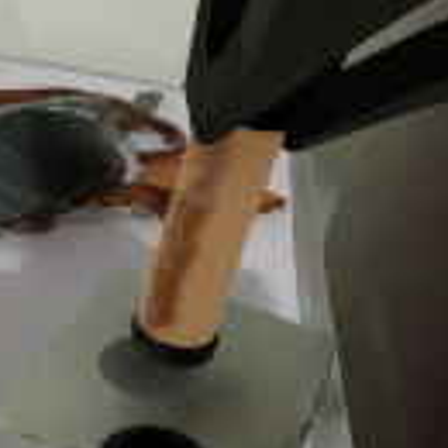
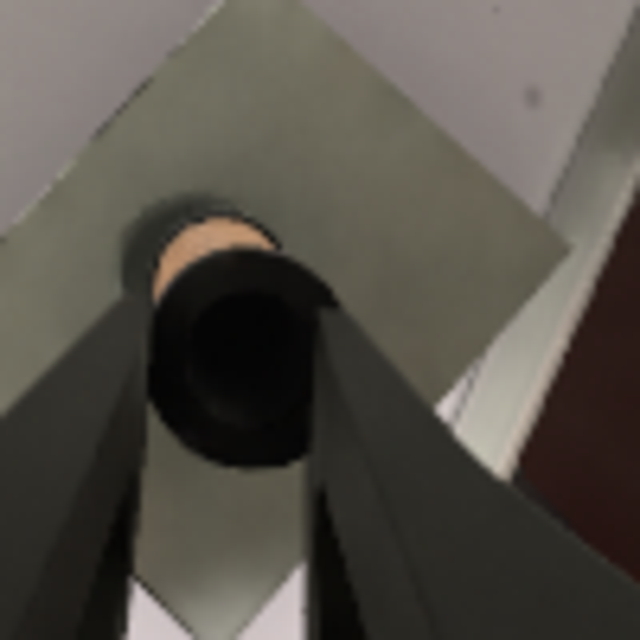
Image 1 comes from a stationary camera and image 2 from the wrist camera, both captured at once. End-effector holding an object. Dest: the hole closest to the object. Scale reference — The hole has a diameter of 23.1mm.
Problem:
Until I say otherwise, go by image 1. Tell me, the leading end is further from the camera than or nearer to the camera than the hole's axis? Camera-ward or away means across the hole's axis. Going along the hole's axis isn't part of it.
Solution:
Further
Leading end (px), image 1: [171, 345]
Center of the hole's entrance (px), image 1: [152, 367]
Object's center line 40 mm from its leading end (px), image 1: [219, 165]
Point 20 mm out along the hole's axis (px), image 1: [170, 283]
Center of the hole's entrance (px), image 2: [193, 281]
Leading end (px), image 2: [219, 282]
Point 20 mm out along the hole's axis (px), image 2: [187, 301]
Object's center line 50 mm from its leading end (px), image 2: [230, 333]
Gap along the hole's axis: 4.7 mm
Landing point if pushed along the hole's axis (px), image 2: [219, 278]
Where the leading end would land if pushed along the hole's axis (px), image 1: [167, 364]
